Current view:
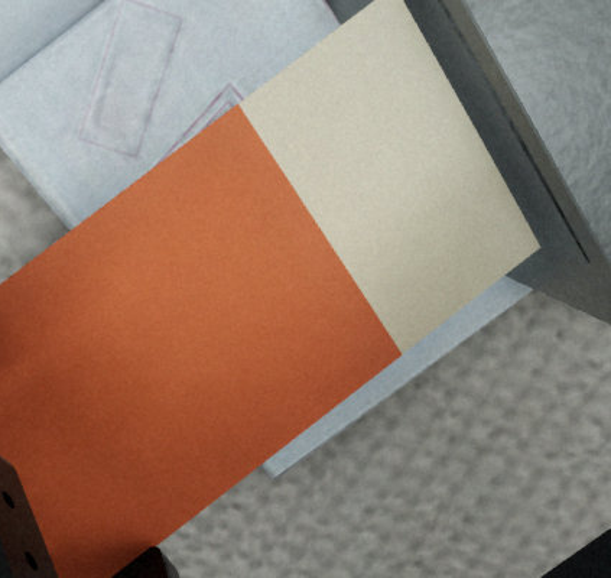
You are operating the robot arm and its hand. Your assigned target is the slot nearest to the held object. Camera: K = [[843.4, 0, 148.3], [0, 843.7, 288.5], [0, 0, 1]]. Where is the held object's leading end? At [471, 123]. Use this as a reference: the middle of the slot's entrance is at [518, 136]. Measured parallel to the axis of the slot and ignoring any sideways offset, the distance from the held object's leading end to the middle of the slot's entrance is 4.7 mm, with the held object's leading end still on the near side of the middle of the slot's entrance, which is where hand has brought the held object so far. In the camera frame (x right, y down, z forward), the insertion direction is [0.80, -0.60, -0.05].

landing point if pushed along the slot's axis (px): [489, 110]
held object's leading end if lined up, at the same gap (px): [499, 150]
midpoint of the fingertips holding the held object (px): [25, 465]

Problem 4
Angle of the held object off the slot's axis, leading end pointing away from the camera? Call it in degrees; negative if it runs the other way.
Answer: 4
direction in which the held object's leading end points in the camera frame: [0.79, -0.61, 0.02]

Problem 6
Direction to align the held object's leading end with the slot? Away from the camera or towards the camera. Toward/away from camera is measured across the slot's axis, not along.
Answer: towards

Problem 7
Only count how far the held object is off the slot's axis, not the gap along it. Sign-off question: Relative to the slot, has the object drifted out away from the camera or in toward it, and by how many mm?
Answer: Out away from the camera, 2.8 mm
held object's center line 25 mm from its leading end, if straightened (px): [376, 195]

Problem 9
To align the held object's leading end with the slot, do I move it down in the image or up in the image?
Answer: down

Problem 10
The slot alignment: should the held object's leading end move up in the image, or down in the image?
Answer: down
